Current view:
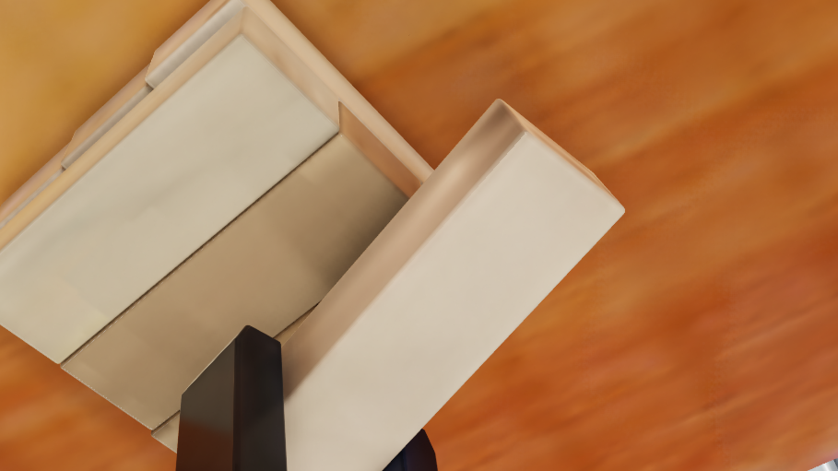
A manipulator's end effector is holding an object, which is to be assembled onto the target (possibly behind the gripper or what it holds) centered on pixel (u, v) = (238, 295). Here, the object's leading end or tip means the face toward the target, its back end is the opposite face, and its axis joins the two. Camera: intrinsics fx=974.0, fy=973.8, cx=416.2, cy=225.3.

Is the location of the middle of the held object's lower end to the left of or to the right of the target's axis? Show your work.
Leading end at x=404, y=295, target at x=238, y=295
Gap along the axis ≈ 13.8 mm
Pushed straight on, it lands at x=398, y=253
Its miss has a component of 160.8 px right
Scale that way ≈ 5.3 px/mm
Offset = 160.8 / 5.3 = 30.3 mm
=> Right

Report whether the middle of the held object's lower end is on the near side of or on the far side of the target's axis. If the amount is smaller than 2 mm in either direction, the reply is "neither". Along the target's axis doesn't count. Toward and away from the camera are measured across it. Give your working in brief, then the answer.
Leading end at x=404, y=295, target at x=238, y=295
Gap along the axis ≈ 13.8 mm
Pushed straight on, it lands at x=398, y=253
Its miss has a component of 40.2 px to the near side
Scale that way ≈ 4.37 px/mm
Offset = 40.2 / 4.37 = 9.2 mm
=> Near side

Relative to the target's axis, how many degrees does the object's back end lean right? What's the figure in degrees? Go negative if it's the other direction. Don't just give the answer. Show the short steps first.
Leading end at x=404, y=295
10 mm back along its center line: x=417, y=326
If it were straight, that would be at x=409, y=329
The difference has a component of 7.5 px right
At about 5.92 px/mm, that's 7.5 / 5.92 = 1.3 mm
Its back end leans asin(1.3 / 10) = 7° that way, so its leading end points left
=> 7

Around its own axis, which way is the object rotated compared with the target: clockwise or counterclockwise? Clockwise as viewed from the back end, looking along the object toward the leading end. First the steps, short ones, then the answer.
Across its leading end, its midline runs from x=276, y=439 to x=547, y=135
Matched to the target, that would run from x=253, y=426 to x=567, y=154
So it's rolled about 8° counterclockwise
=> Counterclockwise

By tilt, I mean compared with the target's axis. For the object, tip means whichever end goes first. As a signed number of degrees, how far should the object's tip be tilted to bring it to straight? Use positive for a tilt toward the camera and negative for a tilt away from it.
+3°
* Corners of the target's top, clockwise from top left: x=55, y=367, x=340, y=130, x=431, y=219, x=152, y=434
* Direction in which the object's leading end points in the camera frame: [-0.22, -0.47, 0.86]
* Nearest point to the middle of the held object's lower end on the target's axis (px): x=233, y=340
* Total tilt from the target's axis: 8 degrees
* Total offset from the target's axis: 31.7 mm
